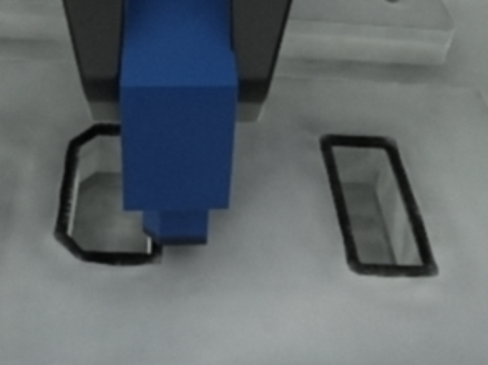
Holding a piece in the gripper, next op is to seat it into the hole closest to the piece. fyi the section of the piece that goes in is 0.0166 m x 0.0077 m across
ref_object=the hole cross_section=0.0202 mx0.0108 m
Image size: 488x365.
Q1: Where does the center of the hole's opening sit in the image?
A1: [113, 187]
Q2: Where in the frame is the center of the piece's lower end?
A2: [173, 189]
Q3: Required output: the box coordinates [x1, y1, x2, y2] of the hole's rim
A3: [67, 131, 154, 253]
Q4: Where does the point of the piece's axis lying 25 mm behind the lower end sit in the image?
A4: [177, 34]
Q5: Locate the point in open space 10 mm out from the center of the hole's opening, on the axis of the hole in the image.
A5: [117, 134]
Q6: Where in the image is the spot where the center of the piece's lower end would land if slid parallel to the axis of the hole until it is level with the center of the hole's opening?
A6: [170, 217]
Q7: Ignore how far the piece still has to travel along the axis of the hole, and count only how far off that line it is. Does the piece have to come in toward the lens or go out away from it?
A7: out
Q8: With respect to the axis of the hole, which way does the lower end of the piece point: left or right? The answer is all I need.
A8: Right
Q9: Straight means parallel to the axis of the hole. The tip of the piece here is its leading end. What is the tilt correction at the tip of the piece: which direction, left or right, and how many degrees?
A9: Left, 5°
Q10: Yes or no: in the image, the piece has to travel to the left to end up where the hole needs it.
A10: Yes
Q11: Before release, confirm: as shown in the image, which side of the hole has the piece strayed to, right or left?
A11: Right
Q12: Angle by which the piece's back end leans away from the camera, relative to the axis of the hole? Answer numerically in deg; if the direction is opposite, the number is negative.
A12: 1
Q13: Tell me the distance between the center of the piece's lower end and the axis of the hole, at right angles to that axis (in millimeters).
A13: 9.0 mm
